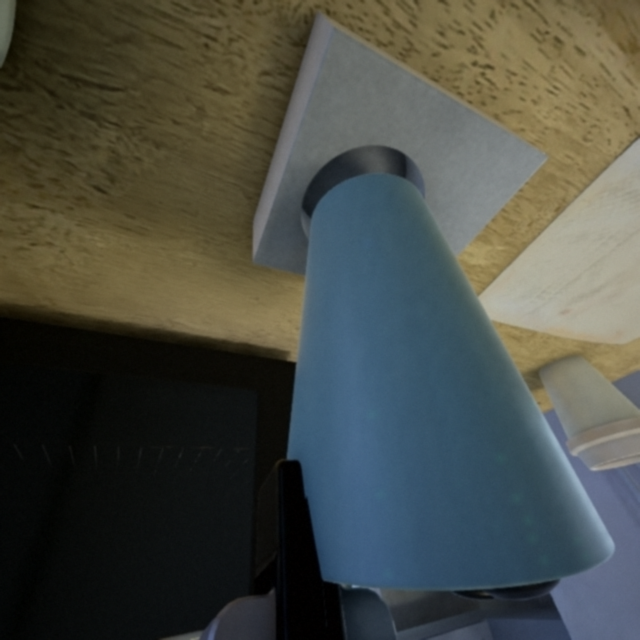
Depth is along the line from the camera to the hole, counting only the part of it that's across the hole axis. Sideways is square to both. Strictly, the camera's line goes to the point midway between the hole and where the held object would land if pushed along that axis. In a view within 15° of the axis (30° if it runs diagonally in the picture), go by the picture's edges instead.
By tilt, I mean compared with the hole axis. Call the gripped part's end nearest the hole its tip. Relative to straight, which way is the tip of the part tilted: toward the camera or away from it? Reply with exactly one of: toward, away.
toward

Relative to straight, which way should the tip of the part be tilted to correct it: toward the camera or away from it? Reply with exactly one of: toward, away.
away

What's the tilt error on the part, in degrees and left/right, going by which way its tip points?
8.2° right
